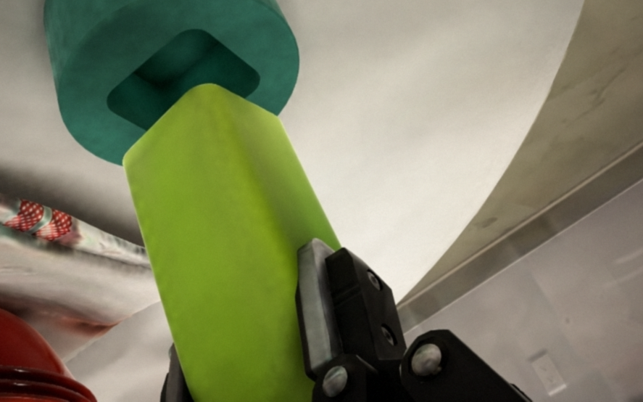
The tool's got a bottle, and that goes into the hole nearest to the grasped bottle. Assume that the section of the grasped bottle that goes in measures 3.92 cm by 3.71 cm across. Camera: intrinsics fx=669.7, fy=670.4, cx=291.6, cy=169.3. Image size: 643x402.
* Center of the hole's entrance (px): (185, 91)
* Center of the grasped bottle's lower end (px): (203, 141)
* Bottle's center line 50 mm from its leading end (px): (255, 285)

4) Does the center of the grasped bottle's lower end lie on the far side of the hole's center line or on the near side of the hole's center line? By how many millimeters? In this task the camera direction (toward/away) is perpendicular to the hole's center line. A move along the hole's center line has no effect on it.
Near side, 2 mm

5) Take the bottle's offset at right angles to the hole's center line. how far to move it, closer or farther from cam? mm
farther, 2 mm

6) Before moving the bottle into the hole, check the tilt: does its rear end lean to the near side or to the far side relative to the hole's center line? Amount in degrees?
0 degrees

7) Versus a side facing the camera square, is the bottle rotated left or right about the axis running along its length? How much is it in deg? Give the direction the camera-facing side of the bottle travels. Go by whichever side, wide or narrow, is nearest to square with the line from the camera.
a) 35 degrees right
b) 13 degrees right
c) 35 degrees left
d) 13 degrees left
c

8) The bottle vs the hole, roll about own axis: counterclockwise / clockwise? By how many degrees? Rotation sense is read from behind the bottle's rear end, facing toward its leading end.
Counterclockwise, 7 degrees

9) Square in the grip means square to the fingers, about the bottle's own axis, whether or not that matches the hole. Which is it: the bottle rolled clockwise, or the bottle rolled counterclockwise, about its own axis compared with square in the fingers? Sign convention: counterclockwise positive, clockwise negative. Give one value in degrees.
3
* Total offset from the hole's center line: 2 mm
